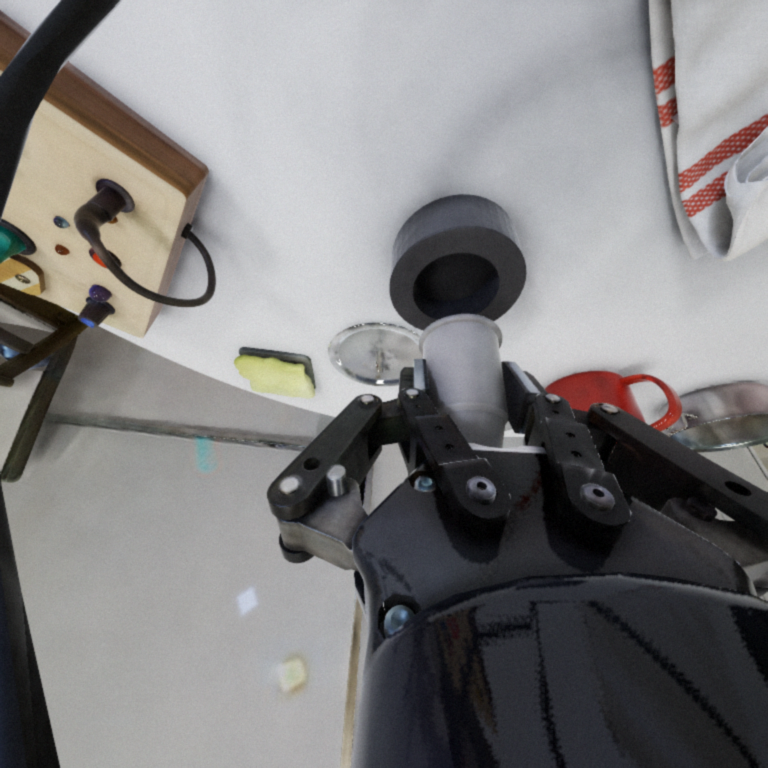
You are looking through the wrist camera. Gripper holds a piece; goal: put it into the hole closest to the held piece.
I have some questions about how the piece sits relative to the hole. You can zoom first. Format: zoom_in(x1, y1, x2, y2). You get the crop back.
zoom_in(370, 240, 650, 520)
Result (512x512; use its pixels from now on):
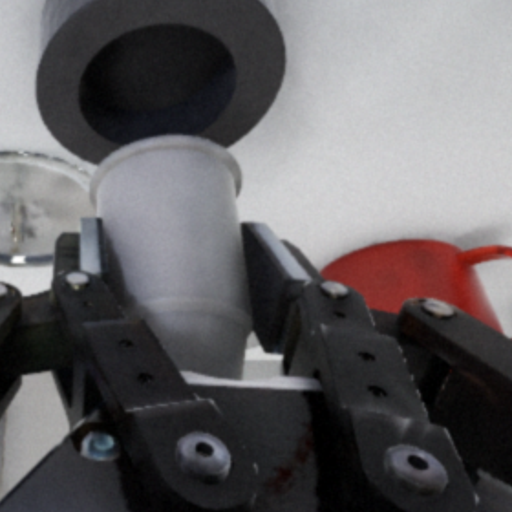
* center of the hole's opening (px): (155, 93)
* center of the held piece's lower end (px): (162, 184)
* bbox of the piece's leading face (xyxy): [89, 131, 240, 226]
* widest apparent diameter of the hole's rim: 161 px
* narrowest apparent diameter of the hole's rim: 121 px
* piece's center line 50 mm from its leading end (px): (174, 328)
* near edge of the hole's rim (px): (148, 25)
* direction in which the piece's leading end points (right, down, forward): [0.07, -0.85, 0.52]
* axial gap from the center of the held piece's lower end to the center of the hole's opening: 27.8 mm
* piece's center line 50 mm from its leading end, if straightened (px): (176, 327)
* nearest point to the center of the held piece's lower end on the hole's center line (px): (161, 156)
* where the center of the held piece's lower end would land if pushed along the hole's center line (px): (156, 122)
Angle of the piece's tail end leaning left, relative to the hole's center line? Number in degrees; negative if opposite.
0
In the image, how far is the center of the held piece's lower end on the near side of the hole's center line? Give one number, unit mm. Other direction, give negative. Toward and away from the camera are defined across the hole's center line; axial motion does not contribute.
-13.0
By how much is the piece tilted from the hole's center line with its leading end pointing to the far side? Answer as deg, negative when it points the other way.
-1
